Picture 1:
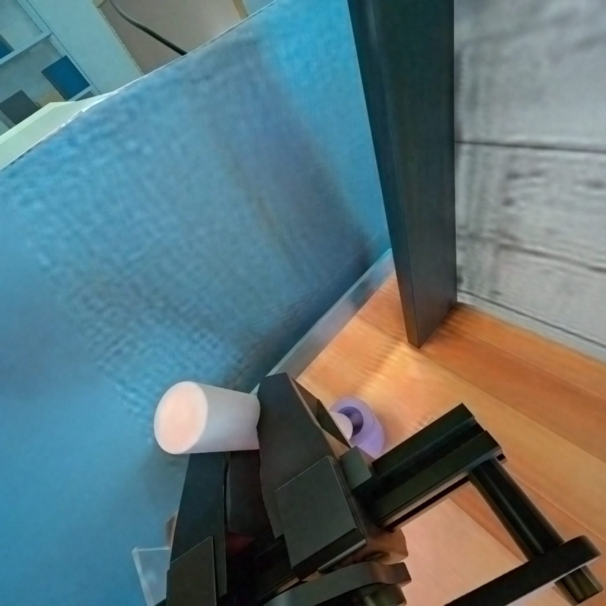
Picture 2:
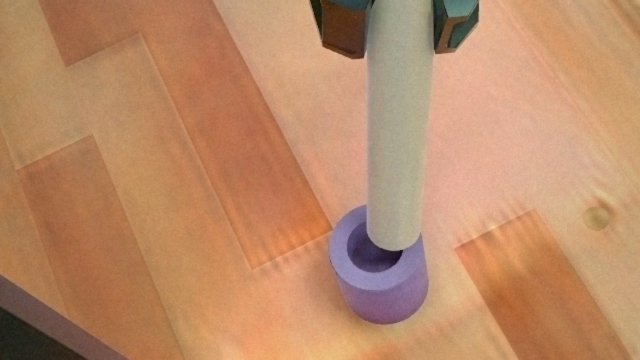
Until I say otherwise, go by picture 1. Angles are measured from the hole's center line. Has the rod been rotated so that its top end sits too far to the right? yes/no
no
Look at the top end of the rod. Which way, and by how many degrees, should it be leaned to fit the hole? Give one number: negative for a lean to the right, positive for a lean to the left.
-2°
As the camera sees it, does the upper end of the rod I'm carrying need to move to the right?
Yes
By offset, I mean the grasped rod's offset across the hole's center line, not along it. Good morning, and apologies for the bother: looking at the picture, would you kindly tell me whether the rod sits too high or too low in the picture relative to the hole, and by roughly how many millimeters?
Too low, by 4.6 mm
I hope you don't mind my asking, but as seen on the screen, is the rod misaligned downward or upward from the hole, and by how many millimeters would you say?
Downward, 4.6 mm
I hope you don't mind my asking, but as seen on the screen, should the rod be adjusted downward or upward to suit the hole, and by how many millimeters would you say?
Upward, 4.6 mm
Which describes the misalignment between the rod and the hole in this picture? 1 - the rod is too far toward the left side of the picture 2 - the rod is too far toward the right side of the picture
1
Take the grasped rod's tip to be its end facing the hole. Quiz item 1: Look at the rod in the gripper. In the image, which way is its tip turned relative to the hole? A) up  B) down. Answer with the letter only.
A
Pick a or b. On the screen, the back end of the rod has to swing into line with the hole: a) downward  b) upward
b
